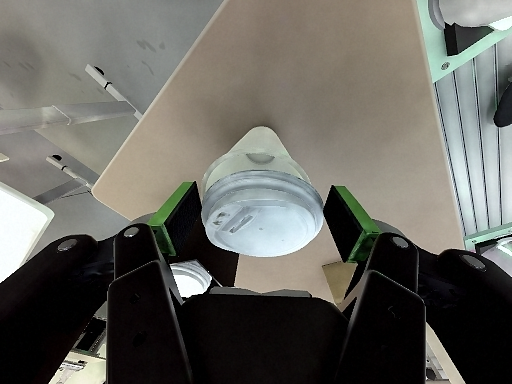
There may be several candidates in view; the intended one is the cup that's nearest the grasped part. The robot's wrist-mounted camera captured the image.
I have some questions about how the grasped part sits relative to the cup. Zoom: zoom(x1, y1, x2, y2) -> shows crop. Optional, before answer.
zoom(150, 110, 360, 320)
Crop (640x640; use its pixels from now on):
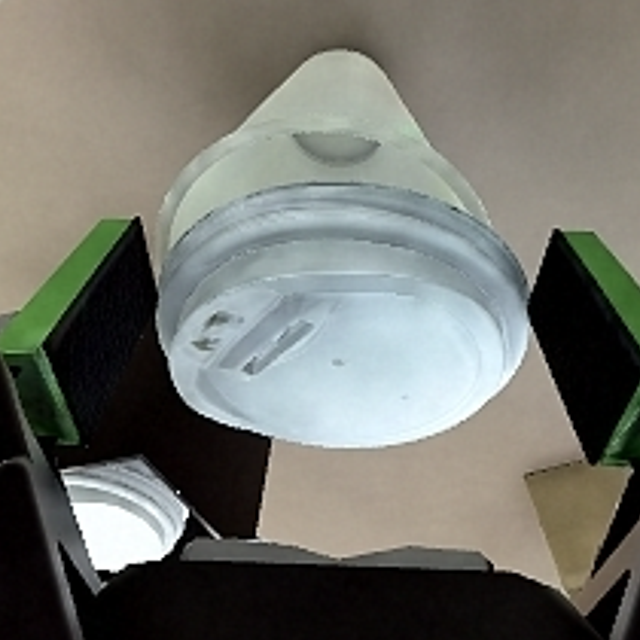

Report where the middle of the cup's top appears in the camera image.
(322,286)

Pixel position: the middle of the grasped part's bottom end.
(339,329)

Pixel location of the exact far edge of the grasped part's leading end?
(331,417)

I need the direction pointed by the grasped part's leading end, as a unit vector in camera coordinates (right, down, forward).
[0.05, -0.68, 0.73]

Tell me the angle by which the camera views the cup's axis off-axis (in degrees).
37.5°

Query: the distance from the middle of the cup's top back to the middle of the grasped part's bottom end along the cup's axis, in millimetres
8 mm

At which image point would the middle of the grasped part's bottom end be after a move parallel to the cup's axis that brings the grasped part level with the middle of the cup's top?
(340,310)

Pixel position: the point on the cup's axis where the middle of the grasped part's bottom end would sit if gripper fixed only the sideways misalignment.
(320,304)

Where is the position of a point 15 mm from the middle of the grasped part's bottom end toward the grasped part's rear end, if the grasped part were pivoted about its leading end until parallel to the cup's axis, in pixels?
(337,373)

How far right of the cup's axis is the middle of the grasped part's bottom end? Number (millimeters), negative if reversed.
+5

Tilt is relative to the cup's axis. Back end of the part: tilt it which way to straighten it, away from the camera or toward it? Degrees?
Toward the camera, 9.6°

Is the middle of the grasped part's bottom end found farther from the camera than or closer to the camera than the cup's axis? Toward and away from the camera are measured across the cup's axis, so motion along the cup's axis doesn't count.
farther

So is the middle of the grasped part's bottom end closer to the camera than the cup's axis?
no
